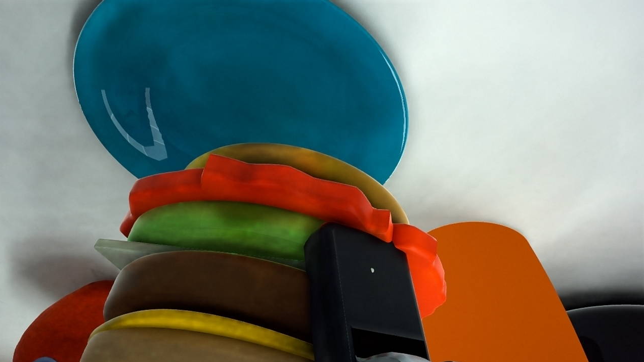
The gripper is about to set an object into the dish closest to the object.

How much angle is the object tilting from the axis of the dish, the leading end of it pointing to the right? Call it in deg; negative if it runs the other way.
5.0

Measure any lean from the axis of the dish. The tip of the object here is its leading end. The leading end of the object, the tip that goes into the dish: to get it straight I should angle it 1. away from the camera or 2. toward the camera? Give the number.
1

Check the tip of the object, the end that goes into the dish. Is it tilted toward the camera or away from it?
Toward the camera

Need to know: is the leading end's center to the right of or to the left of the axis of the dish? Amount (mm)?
19 mm right
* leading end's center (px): (295, 212)
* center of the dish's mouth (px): (243, 128)
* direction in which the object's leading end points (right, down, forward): [0.19, -0.79, 0.58]
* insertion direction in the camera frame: [0.09, -0.76, 0.64]
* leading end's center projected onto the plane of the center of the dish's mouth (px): (307, 140)
